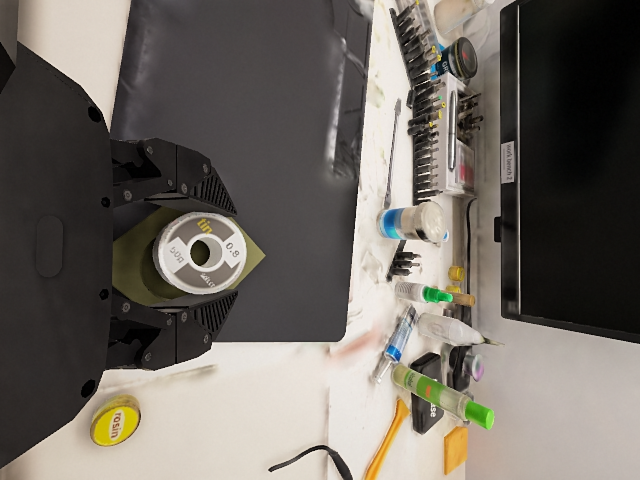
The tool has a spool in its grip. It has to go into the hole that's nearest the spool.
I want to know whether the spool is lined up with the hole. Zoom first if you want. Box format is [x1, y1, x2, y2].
[100, 150, 300, 350]
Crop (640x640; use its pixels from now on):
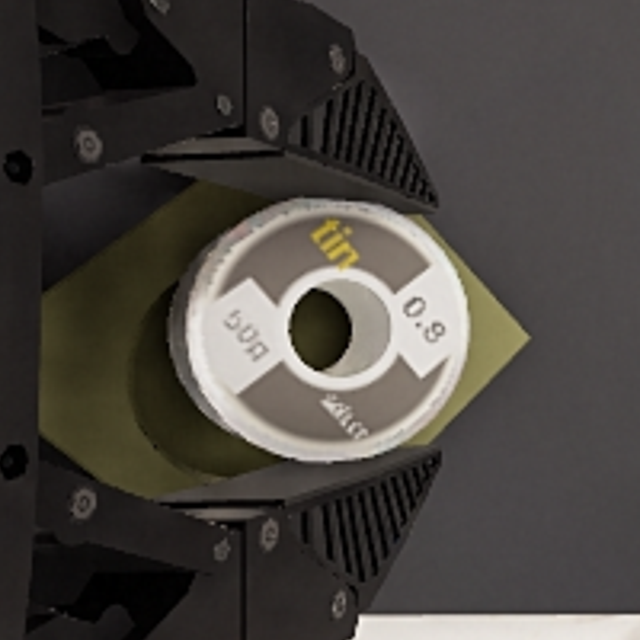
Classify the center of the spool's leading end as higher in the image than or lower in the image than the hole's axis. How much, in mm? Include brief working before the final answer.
Leading end at (306, 329), hole at (272, 371)
Gap along the axis ≈ 3.9 mm
Pushed straight in, it lands at (303, 329)
Its miss has a component of 40.8 px up in the image
Scale that way ≈ 4.13 px/mm
Offset = 40.8 / 4.13 = 9.9 mm
So: higher, 9.9 mm
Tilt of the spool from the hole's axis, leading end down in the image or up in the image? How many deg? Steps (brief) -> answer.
Leading end at (306, 329)
30 mm back along its center line: (341, 330)
If it were straight, that would be at (335, 333)
The difference has a component of 2.7 px up in the image
At about 4.7 px/mm, that's 2.7 / 4.7 = 0.6 mm
Its rear end leans asin(0.6 / 30) = 1° that way, so its leading end points down in the image
So: down, 1°
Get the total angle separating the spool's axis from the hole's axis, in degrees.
3°
